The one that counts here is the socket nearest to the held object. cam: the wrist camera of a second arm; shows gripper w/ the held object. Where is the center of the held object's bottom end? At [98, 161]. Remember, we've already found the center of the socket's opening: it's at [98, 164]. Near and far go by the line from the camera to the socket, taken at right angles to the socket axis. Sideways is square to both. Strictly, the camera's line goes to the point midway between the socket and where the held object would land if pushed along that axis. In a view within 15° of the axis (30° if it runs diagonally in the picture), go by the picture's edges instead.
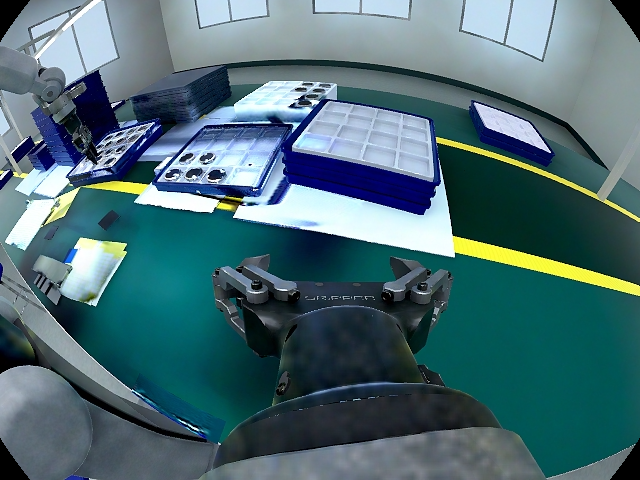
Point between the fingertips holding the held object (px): [98, 161]
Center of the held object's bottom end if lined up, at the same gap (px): [98, 163]
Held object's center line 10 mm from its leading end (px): [97, 159]
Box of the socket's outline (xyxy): [88, 157, 108, 171]
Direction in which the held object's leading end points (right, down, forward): [-0.14, 0.66, 0.74]
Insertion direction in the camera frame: [0.02, 0.63, 0.78]
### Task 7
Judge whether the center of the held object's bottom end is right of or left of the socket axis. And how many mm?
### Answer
Hard to tell from this view: somewhere between 7.0 mm left and 7.0 mm right. I'd look again from closer, or from another side.
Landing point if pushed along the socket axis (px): [99, 162]
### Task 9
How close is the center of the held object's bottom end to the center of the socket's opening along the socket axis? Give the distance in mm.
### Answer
Hard to tell from this far: probably 0 to 29 mm. A closer look would help.
